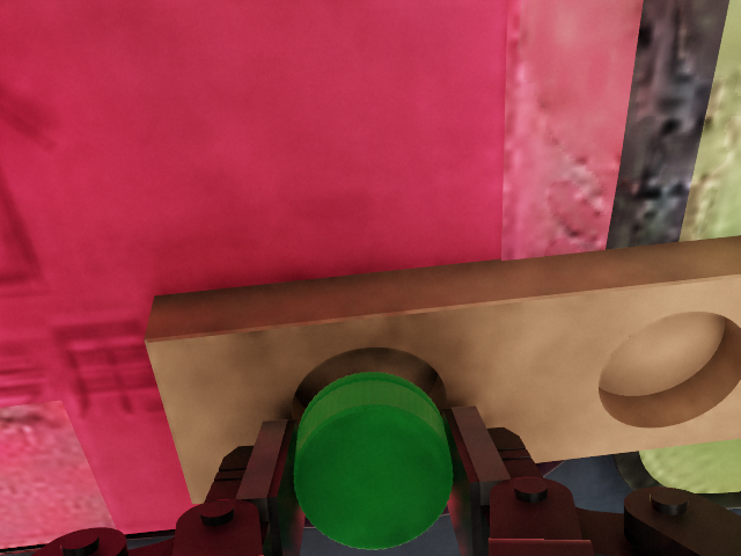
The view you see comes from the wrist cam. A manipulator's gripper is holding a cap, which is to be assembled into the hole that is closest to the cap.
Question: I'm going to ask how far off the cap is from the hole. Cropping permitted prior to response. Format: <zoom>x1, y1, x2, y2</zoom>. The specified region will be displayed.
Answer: <zoom>200, 226, 530, 556</zoom>
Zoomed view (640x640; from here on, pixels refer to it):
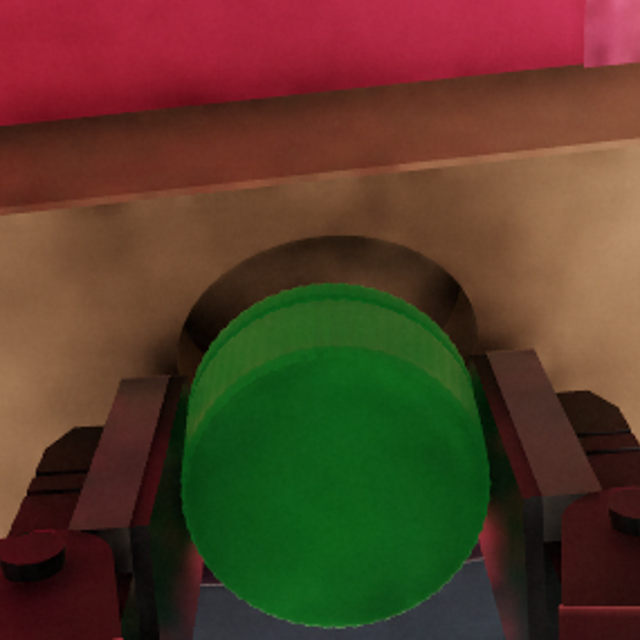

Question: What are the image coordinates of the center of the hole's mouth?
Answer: x=329, y=353

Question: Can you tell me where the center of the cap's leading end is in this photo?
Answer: x=332, y=414

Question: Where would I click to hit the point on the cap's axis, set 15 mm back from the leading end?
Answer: x=335, y=485

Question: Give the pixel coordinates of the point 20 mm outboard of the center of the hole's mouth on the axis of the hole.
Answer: x=349, y=497

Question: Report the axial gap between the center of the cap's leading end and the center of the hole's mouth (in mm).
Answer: 5.4 mm

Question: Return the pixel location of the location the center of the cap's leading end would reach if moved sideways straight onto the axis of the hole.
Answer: x=334, y=388

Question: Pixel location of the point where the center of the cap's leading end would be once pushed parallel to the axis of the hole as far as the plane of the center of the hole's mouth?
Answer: x=327, y=378

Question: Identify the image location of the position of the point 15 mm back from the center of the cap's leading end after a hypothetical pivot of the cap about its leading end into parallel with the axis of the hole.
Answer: x=347, y=526

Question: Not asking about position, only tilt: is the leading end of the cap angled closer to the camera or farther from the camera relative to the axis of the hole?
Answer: Farther

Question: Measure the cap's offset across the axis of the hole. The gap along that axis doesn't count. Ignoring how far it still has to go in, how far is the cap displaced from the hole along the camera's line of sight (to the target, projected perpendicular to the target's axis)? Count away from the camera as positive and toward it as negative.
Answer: +3.7 mm

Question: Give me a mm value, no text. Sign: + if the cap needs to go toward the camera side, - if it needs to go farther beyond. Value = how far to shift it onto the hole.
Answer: 3.7

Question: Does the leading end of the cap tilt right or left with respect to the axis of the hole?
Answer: Right

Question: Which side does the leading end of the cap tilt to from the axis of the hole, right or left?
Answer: Right

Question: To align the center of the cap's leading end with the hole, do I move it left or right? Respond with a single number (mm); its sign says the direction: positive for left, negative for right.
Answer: -0.6

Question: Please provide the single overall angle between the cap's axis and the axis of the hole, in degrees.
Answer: 20 degrees
